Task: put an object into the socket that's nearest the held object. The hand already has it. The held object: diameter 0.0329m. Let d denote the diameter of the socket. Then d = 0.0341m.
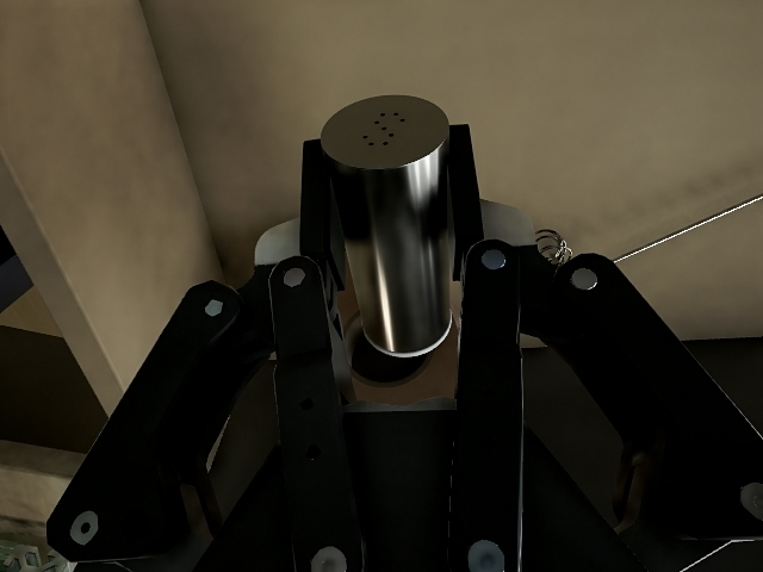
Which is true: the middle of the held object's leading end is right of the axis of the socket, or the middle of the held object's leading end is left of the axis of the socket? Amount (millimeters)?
Right, 9 mm
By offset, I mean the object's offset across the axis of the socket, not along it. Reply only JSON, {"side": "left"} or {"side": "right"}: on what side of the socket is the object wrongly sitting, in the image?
{"side": "right"}
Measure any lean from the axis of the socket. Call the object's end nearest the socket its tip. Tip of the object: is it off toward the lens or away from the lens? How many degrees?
Toward the lens, 6.3°
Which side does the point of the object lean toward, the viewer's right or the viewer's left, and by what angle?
The viewer's left, 1.8°
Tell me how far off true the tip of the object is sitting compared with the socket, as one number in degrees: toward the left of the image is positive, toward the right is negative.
1.8°
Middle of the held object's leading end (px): x=406, y=319
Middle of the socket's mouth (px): x=386, y=341
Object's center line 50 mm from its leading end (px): x=394, y=219
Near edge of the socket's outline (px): x=394, y=381
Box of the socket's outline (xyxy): [344, 305, 429, 382]
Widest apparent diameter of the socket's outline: 86 px
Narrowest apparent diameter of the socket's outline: 76 px
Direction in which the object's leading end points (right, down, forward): [0.11, 0.64, 0.76]
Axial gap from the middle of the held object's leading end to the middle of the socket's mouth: 16 mm
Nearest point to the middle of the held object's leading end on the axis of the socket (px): x=381, y=322
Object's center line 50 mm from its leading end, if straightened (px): x=392, y=233
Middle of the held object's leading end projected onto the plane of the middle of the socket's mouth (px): x=409, y=339
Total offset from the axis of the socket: 9 mm
